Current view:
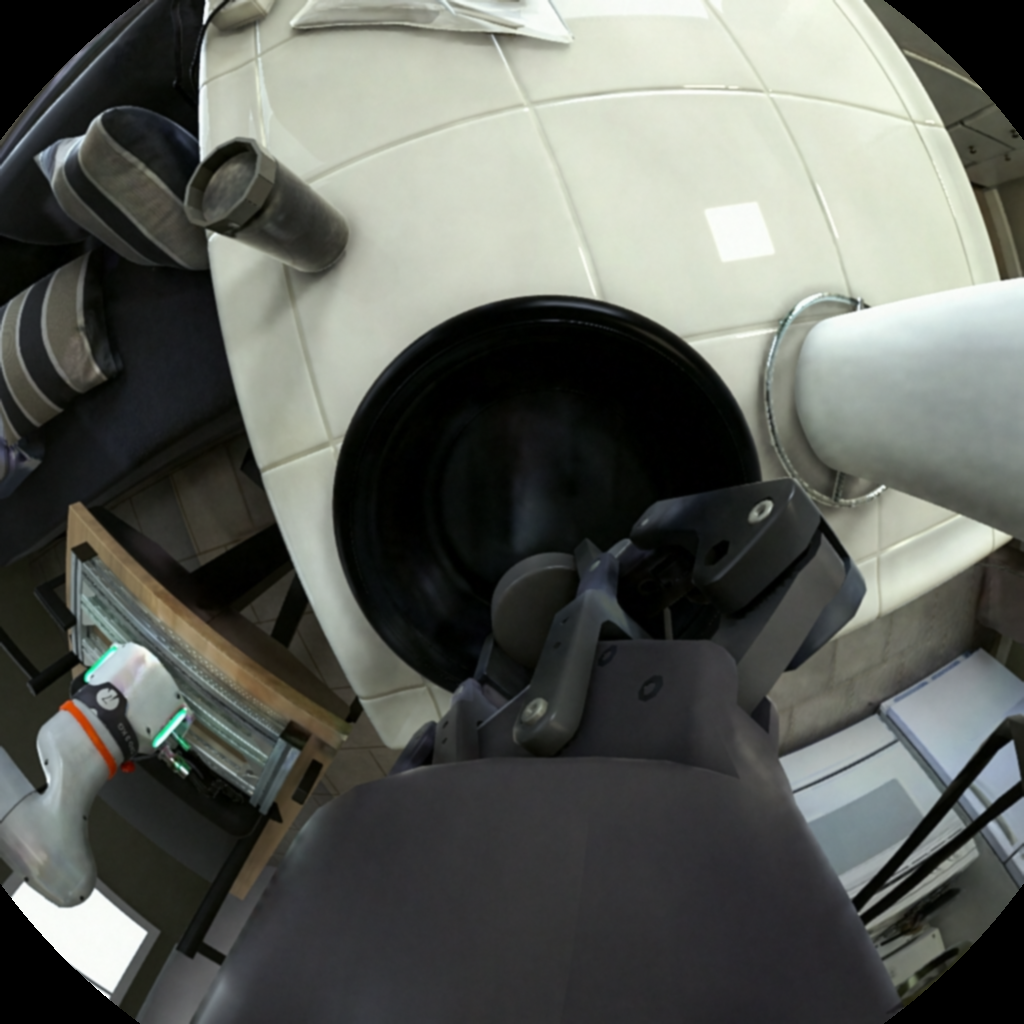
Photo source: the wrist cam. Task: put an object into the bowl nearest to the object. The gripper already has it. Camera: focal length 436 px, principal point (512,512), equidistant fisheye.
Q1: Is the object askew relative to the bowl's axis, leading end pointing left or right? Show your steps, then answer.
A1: Leading end at (550,606)
10 mm back along its center line: (554,619)
If it were straight, that would be at (551,618)
The difference has a component of 3.0 px right
At about 2.74 px/mm, that's 3.0 / 2.74 = 1.1 mm
Its tail end leans asin(1.1 / 10) = 6° that way, so its leading end points left
Final answer: Left
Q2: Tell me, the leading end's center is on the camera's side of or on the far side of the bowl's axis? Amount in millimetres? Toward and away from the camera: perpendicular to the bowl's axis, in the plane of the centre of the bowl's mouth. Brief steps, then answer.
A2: Leading end at (550,606), bowl at (555,538)
Gap along the axis ≈ 6.8 mm
Pushed straight in, it lands at (549,598)
Its miss has a component of 59.5 px away from the camera
Scale that way ≈ 2.37 px/mm
Offset = 59.5 / 2.37 = 25.1 mm
Final answer: 25.1 mm to the far side
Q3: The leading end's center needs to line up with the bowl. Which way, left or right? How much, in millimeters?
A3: 4.5 mm right
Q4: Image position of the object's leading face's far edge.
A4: (554,654)
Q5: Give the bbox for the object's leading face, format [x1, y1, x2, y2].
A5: [491, 552, 607, 654]
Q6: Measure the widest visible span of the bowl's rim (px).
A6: 383
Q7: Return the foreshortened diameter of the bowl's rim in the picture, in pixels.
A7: 367
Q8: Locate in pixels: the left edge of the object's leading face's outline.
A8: (491,614)
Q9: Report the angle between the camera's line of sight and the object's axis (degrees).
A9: 30
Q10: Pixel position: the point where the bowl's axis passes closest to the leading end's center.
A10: (556,544)
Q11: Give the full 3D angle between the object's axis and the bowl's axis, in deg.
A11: 7
